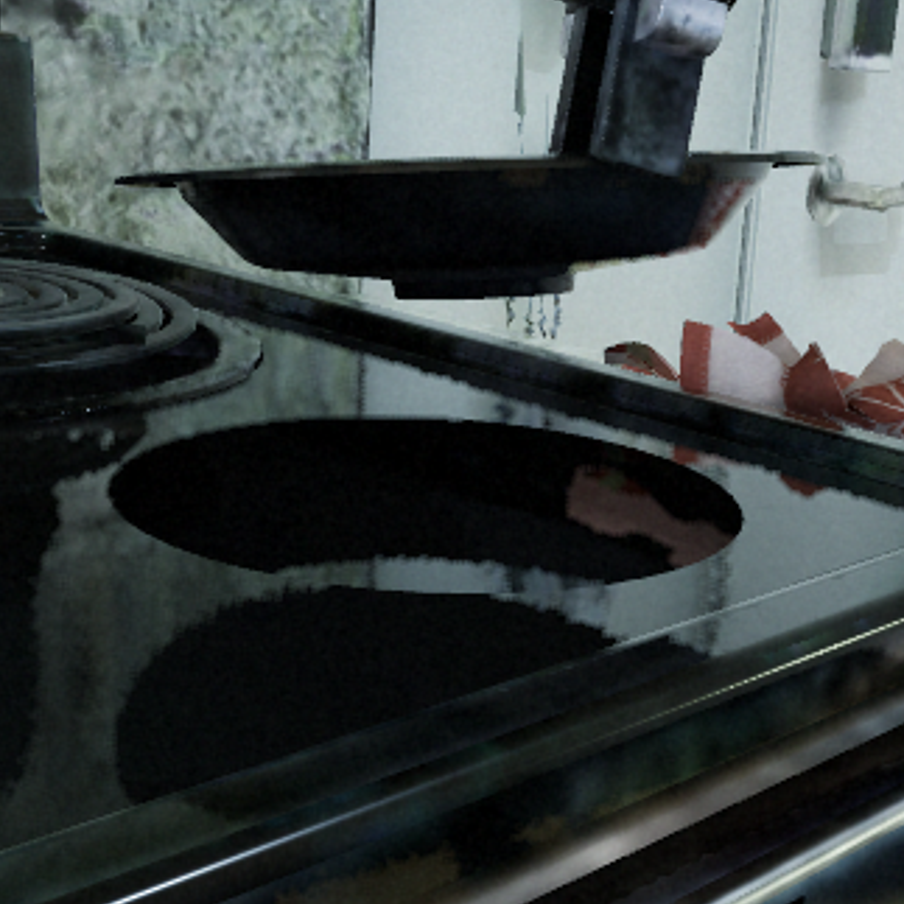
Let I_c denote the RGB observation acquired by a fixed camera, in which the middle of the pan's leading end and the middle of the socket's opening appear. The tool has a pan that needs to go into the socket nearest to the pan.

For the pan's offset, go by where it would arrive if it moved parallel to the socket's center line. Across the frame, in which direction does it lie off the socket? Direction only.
right
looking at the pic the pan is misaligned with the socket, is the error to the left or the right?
to the right
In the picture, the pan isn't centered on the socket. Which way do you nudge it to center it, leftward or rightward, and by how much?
Leftward, 11.2 mm
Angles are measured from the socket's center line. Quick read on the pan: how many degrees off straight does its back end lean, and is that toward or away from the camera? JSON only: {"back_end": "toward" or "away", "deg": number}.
{"back_end": "away", "deg": 6}
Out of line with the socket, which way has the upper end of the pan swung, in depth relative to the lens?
Away from the lens
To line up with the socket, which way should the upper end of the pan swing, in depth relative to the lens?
Toward the lens
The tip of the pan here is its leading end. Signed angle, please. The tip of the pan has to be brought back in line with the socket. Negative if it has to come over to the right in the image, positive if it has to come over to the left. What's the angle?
6°
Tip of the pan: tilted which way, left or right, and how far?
6° to the right
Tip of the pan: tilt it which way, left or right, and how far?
6° to the left
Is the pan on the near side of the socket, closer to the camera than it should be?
No
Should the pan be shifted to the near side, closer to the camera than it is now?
Yes
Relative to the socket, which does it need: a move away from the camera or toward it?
toward
